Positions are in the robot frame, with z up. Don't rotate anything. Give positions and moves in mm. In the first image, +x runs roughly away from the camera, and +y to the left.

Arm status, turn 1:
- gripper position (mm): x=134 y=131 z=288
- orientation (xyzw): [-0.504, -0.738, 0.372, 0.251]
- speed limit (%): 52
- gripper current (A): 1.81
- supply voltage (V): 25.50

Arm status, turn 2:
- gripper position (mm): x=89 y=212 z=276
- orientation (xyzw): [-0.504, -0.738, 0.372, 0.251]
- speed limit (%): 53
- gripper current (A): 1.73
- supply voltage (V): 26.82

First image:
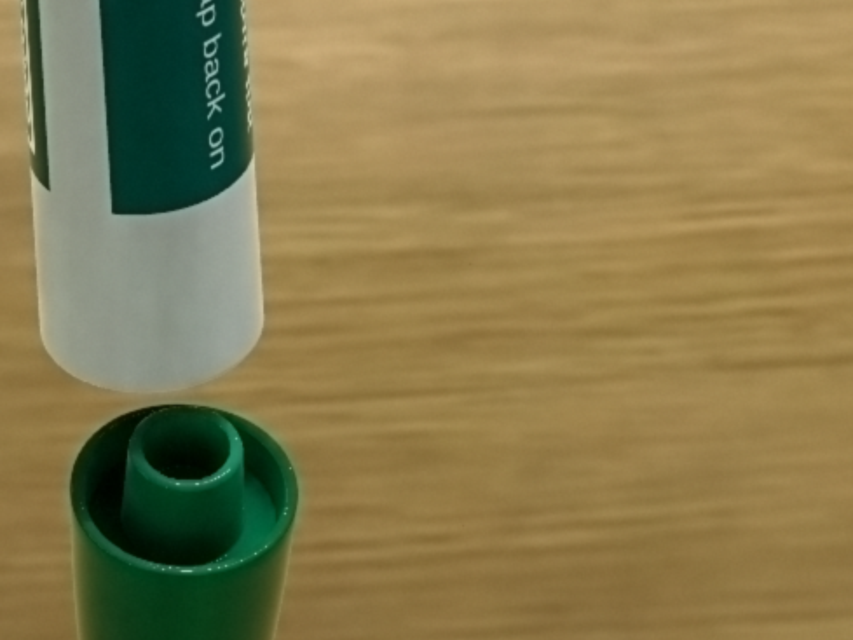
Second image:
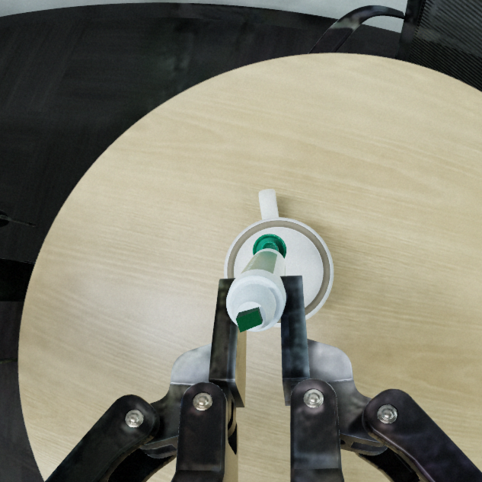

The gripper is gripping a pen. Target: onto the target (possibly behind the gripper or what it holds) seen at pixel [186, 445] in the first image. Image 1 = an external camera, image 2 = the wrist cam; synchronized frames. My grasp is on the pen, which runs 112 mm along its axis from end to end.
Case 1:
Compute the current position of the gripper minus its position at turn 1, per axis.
x=-45 y=81 z=-12

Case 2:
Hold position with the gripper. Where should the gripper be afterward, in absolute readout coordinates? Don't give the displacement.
x=89 y=212 z=276

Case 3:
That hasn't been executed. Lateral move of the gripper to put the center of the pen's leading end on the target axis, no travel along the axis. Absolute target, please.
x=80 y=209 z=276
